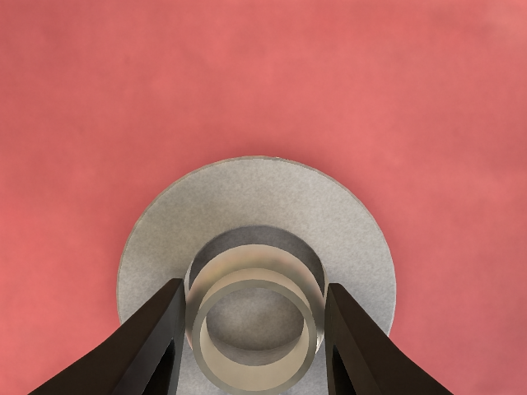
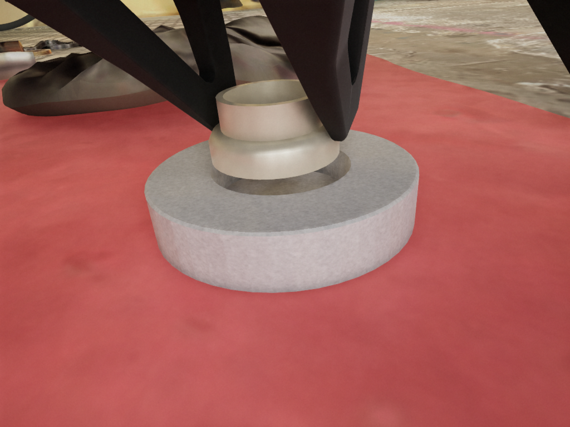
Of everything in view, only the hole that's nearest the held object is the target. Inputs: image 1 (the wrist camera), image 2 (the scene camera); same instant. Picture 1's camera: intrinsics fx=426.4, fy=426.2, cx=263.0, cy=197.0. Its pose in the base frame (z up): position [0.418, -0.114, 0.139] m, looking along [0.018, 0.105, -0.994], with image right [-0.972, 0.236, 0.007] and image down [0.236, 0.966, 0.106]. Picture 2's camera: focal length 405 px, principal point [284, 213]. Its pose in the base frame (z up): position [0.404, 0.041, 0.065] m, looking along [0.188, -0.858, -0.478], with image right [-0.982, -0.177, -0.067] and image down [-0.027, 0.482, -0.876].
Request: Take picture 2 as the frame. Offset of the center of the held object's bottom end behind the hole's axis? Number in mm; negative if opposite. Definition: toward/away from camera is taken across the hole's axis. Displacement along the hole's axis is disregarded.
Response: -1.8

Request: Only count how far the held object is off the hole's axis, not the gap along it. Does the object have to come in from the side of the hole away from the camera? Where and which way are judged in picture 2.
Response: No

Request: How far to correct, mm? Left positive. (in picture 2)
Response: -1.2 mm

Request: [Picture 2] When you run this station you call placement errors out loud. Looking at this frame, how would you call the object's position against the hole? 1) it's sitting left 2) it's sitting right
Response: 1
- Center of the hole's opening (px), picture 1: [256, 297]
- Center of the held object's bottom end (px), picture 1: [255, 310]
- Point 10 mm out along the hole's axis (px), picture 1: [256, 309]
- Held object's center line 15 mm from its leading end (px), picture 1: [254, 334]
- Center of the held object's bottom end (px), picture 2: [275, 152]
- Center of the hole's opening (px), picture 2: [280, 164]
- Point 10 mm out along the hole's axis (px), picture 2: [278, 133]
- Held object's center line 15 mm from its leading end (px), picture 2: [270, 102]
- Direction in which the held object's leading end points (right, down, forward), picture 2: [0.08, 0.87, 0.50]
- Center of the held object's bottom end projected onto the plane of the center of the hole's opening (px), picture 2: [276, 167]
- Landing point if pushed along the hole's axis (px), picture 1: [255, 304]

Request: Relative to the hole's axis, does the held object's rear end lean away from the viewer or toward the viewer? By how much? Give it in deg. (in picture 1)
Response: Away, 1.3 deg
